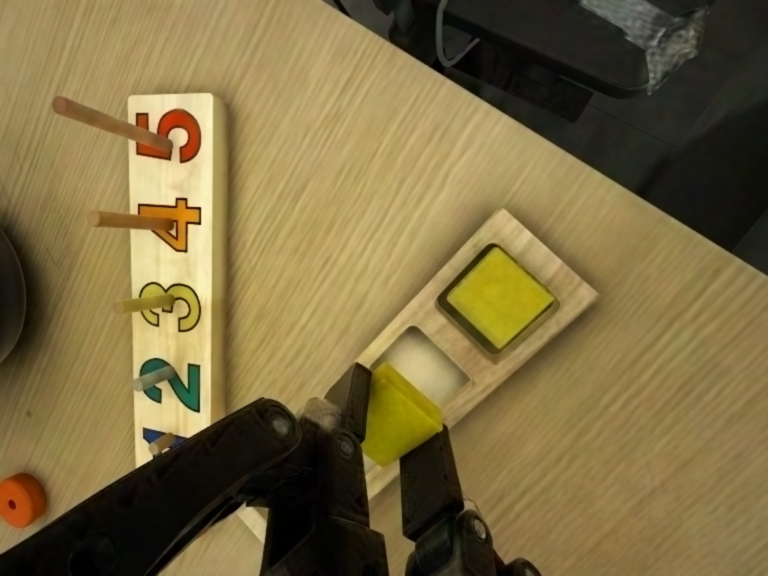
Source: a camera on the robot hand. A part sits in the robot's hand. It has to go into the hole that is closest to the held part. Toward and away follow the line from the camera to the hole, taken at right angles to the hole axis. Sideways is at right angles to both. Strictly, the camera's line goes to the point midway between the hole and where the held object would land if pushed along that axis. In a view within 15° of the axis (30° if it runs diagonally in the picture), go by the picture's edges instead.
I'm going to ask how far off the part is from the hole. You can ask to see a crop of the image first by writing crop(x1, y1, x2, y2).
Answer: crop(270, 290, 510, 530)
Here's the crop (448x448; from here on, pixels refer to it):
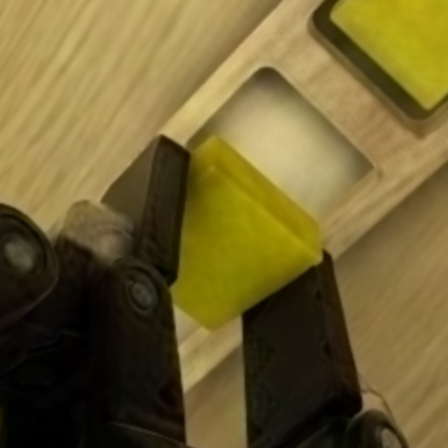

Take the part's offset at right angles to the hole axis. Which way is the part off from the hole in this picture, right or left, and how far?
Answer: Left, 6.3 mm

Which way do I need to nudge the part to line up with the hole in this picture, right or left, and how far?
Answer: Right, 6.3 mm

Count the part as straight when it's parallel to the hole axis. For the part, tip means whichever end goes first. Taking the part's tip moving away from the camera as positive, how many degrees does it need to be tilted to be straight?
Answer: 12.3°

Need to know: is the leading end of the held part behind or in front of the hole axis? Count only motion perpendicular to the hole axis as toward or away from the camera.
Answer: behind

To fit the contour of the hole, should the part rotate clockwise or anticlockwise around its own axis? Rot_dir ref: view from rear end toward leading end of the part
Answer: anticlockwise

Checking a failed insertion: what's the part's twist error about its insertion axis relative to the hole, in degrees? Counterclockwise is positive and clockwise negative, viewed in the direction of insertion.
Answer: -5.6°

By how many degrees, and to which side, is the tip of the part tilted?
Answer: 16.8° to the left

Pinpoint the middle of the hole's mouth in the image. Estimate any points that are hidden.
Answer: (271, 168)

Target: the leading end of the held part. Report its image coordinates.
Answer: (215, 217)

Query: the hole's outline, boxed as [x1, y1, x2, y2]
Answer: [165, 59, 385, 274]

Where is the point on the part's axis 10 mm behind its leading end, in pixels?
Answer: (212, 253)

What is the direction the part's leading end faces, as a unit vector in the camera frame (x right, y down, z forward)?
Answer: [0.06, -0.41, 0.91]

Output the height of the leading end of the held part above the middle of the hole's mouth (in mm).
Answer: 28.7

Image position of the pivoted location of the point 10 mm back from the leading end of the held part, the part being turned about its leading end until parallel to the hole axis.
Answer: (202, 239)

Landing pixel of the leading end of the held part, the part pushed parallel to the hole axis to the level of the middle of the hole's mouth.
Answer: (242, 168)

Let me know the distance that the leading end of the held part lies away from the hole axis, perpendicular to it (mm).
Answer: 7.3
